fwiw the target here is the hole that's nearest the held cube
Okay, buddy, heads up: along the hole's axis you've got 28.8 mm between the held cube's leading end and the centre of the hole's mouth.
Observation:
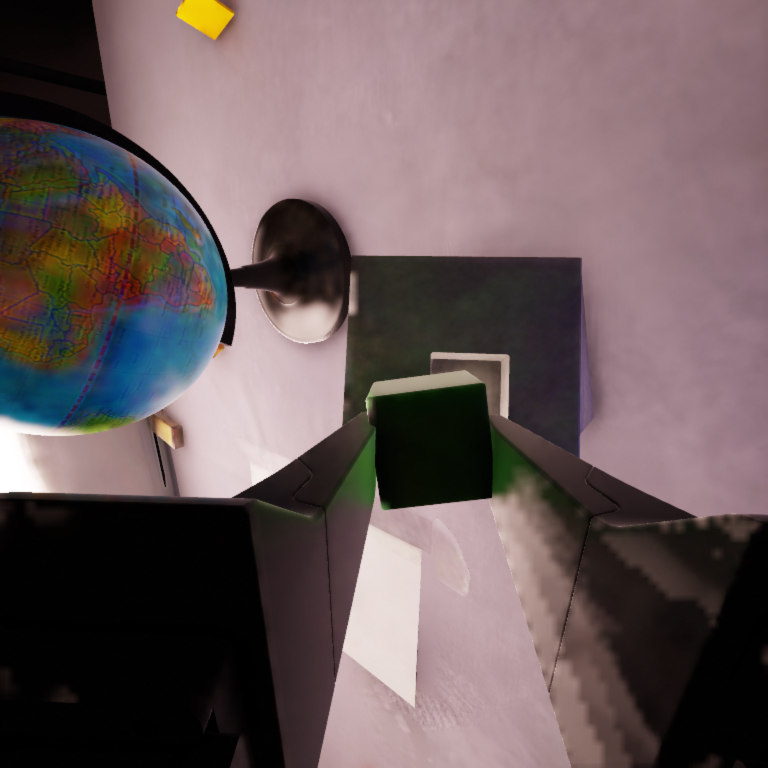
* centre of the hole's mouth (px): (468, 391)
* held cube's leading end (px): (425, 421)
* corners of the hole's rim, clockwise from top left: (430, 352), (509, 354), (507, 433), (427, 429)
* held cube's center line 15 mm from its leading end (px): (428, 435)
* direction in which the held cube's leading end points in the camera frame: [0.04, -0.14, 0.99]
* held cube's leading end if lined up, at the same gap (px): (478, 385)
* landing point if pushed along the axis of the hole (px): (425, 421)
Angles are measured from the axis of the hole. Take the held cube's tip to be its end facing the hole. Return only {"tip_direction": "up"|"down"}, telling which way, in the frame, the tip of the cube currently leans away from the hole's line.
{"tip_direction": "up"}
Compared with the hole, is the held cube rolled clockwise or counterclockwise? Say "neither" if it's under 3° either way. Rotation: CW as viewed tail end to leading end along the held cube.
counterclockwise
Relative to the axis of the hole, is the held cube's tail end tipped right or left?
right
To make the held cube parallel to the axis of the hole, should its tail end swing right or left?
left
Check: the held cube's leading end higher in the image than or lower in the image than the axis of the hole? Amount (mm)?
10.4 mm lower
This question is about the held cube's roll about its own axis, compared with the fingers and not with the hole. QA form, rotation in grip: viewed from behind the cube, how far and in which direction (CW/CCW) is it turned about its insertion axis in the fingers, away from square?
9° CCW
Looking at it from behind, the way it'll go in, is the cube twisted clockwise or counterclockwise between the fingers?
counterclockwise
